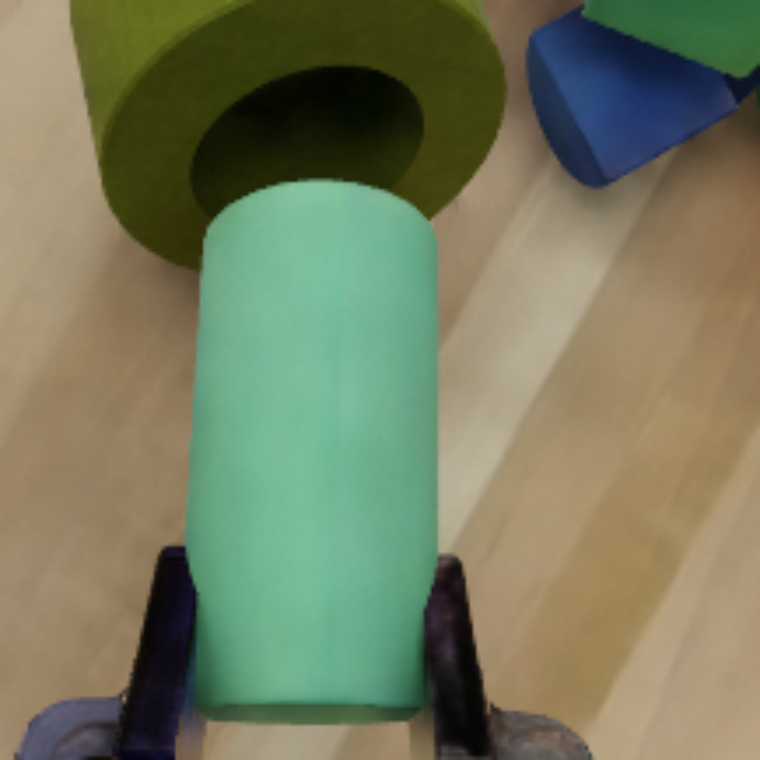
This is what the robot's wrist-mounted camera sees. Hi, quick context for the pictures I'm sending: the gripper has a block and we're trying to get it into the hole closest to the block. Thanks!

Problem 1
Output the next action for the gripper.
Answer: Tilt the block's rear end 14° right, pivoting on its leading end. Shift the block 1.7 mm right and 3.0 mm away from the camera. Then guide it straight in.
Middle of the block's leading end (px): [320, 248]
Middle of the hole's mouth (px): [307, 160]
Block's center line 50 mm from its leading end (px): [311, 553]
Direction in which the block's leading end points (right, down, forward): [0.02, -0.97, 0.24]
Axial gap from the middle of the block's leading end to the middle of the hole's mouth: 18.7 mm
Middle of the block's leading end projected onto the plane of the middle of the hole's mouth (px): [294, 151]
